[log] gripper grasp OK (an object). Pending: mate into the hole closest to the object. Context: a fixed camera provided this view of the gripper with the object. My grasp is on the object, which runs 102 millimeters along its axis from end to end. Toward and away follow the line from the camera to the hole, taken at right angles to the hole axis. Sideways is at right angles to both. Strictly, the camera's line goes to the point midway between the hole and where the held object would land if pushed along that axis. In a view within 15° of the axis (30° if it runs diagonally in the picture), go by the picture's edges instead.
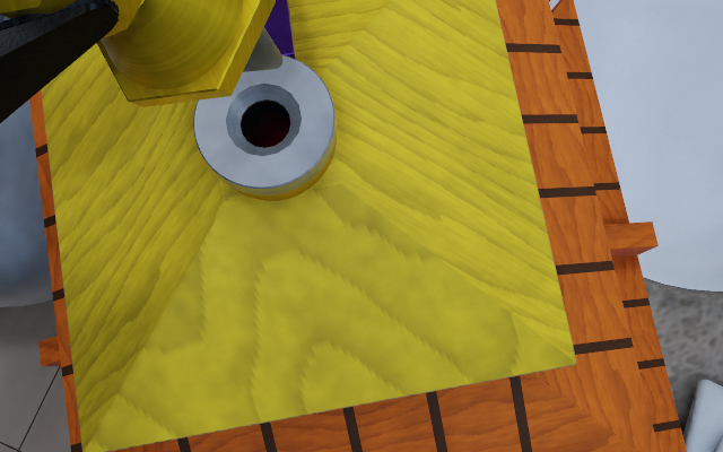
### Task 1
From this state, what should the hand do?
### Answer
Swing the object's tail end 20° right, pivoting on its bottom. Move the object 6.8 mm left and 4.7 mm closer to the camera. Then push it straight in.
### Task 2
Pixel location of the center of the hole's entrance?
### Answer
x=263, y=119
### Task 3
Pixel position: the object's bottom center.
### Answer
x=274, y=60
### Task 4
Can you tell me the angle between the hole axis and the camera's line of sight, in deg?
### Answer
21°
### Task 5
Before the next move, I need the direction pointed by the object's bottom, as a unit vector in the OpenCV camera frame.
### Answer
[0.39, 0.10, 0.92]
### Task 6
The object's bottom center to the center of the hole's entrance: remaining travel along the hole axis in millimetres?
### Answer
15.5 mm
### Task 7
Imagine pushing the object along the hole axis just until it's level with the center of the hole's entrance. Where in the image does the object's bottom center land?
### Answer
x=285, y=87
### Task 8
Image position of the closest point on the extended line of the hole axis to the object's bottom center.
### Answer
x=251, y=94
